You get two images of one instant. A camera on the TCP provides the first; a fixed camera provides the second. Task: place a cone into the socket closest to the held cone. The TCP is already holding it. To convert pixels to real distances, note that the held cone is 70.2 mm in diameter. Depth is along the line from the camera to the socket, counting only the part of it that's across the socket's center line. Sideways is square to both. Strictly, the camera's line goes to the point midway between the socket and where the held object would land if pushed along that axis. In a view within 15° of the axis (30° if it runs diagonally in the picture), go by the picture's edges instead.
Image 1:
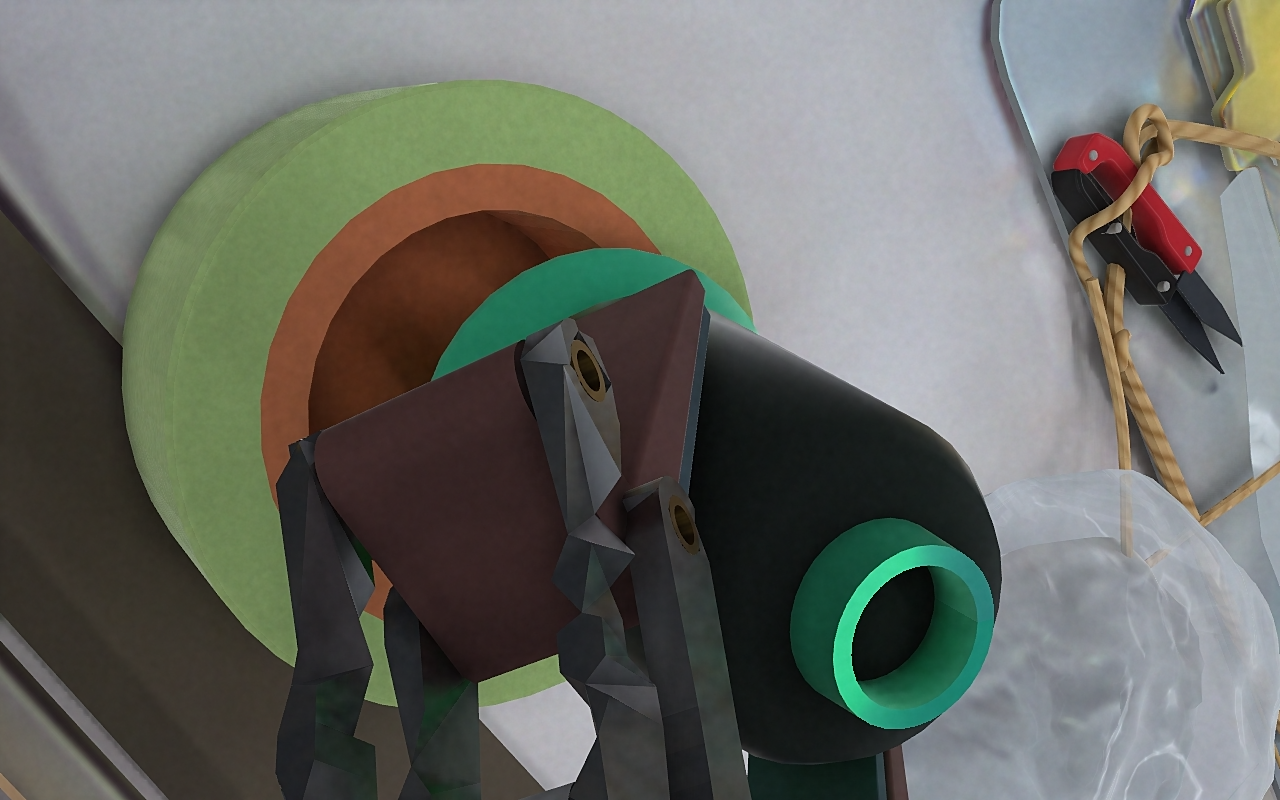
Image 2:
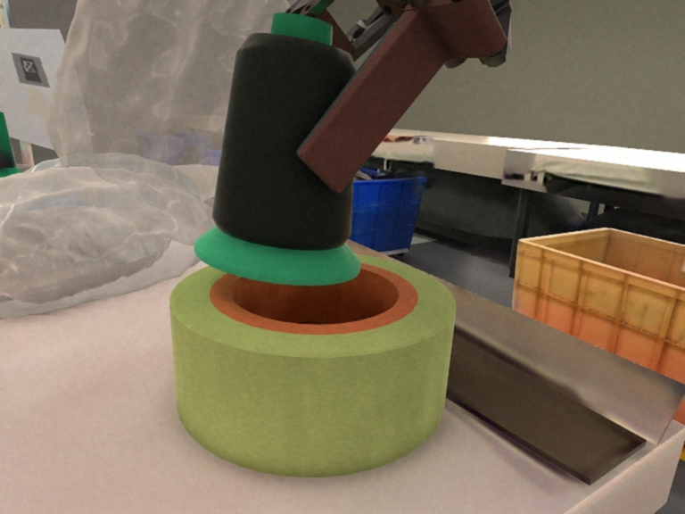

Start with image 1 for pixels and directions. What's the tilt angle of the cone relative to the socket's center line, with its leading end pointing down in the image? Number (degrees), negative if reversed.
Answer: -5

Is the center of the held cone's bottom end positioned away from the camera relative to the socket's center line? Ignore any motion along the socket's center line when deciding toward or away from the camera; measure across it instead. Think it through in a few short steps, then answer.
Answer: Image 1: leading end at [604, 441], socket at [498, 406]
Image 2: leading end at [279, 256], socket at [315, 288]
Let g be the gap along the axis, d the offset away from image 1's camera, and s the offset downward in image 1
s ≈ -1.4 mm
In image 1 it looks 20.1 mm out along the axis: 0.44 g + 0.9 d + 0.01 s = 20.1
In image 2 it looks 13.0 mm out along the axis: 0.94 g + 0.16 d + 0.32 s = 13.0
Solving: g = 11.5 mm, d = 16.7 mm
Answer: yes

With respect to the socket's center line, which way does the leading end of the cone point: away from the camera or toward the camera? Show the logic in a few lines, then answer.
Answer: Leading end at [604, 441]
50 mm back along its center line: [729, 522]
If it were straight, that would be at [765, 507]
The difference has a component of 26.1 px toward the camera
At about 5.36 px/mm, that's 26.1 / 5.36 = 4.9 mm
Its rear end leans asin(4.9 / 50) = 6° that way, so its leading end points away from the camera
Answer: away
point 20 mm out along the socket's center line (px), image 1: [546, 426]
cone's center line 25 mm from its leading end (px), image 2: [287, 198]
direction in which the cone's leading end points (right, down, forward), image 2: [-0.16, 0.95, 0.25]
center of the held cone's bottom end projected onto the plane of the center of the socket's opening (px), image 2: [279, 282]
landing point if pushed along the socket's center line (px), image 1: [575, 429]
